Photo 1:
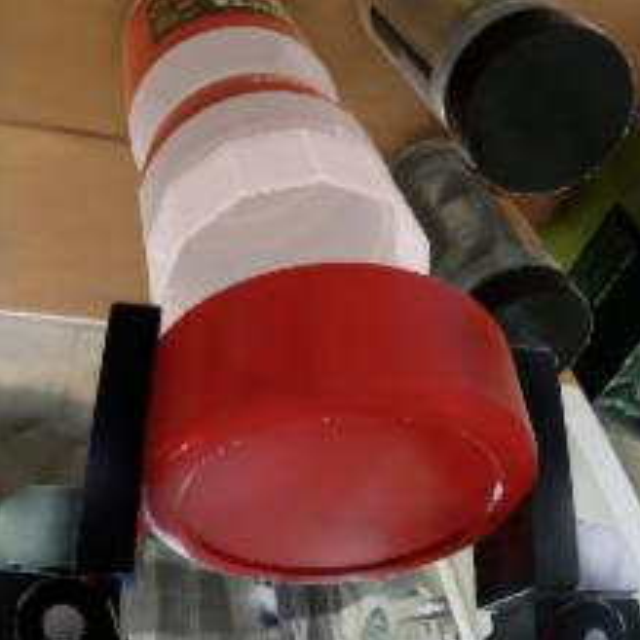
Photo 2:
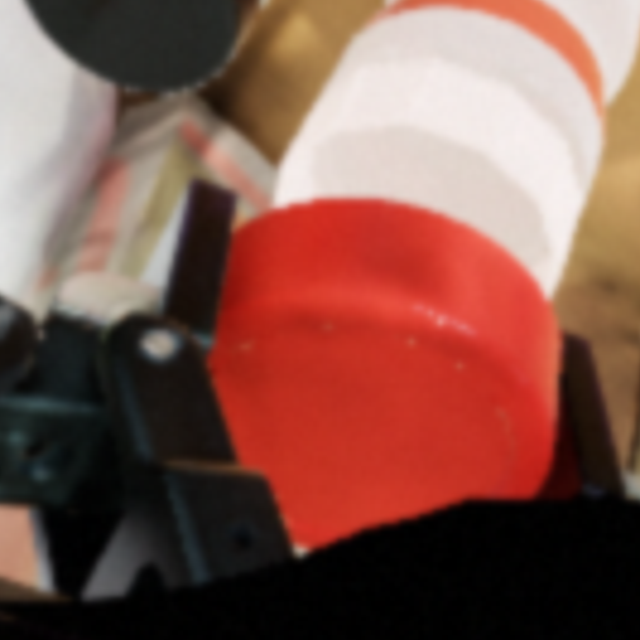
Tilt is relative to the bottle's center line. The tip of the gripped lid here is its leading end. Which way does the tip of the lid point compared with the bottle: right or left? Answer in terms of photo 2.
Left

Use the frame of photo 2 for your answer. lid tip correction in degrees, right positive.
9

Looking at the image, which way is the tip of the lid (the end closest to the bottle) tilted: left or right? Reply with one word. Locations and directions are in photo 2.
left

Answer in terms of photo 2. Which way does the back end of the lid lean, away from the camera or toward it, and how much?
Toward the camera, 4 degrees.
